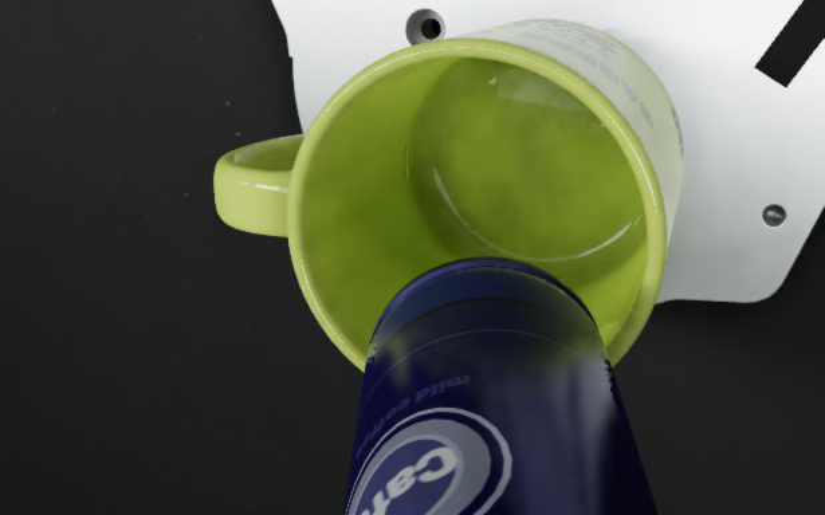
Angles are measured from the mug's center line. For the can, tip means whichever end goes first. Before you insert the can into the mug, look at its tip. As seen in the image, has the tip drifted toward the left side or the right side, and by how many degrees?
The left side, 15.5 degrees

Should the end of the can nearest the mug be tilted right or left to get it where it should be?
right

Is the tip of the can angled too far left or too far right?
Too far left

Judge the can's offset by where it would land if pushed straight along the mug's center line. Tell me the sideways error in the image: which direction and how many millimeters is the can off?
Right, 7.9 mm

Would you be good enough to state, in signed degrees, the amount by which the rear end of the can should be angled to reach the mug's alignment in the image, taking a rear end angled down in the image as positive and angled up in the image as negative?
-5.5°

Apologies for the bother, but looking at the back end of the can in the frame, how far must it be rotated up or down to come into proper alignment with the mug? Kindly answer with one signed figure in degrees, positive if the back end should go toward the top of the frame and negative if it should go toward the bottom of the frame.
+5.5°

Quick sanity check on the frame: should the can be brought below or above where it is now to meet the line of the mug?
Above
